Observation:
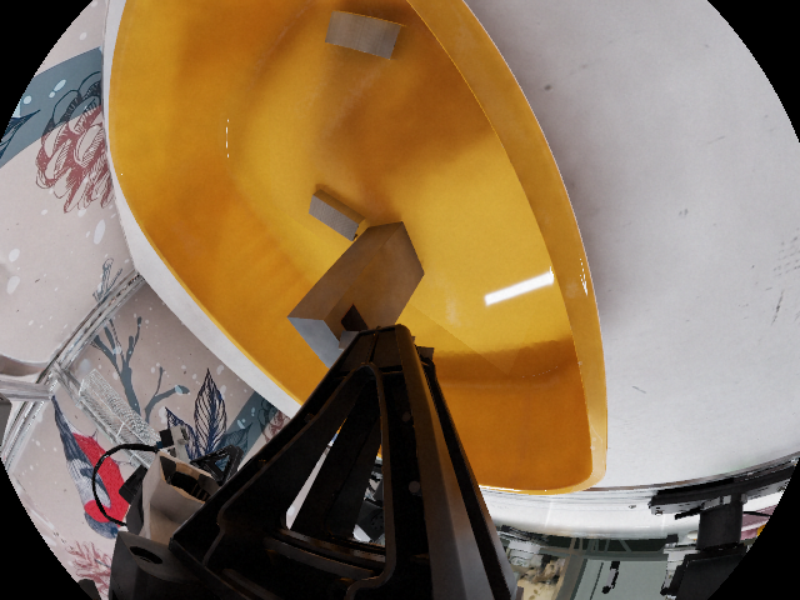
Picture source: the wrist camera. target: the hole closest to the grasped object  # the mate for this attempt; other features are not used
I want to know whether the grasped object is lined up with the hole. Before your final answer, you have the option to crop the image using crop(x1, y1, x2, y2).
crop(290, 240, 460, 410)
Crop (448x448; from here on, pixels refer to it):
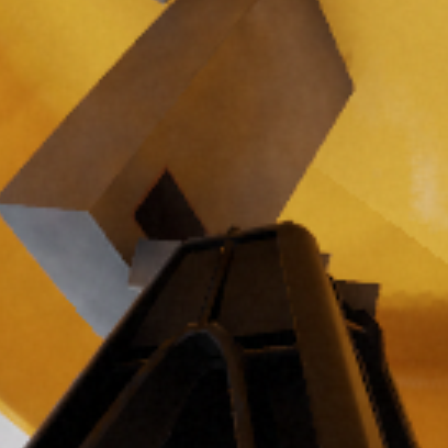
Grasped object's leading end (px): (165, 276)
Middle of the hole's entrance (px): (177, 233)
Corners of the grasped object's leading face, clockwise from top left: (138, 238), (200, 267), (190, 312), (125, 286)
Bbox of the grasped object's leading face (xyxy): [125, 238, 200, 312]
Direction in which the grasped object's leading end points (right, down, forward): [-0.84, 0.01, 0.54]
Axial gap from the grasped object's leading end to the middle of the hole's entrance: 1.2 mm
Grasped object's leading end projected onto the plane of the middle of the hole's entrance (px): (158, 275)

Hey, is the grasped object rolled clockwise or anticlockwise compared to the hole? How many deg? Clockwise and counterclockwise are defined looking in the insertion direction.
Anticlockwise, 25°

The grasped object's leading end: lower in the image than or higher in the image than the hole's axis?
Lower

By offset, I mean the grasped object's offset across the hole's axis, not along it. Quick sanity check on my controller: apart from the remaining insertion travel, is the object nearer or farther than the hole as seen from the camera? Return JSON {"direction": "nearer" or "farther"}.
{"direction": "nearer"}

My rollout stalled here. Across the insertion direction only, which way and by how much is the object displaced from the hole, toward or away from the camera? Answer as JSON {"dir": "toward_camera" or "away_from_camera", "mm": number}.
{"dir": "toward_camera", "mm": 2.7}

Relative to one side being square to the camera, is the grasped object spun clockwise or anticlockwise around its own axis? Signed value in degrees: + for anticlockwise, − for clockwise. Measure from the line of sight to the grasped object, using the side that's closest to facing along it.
-11
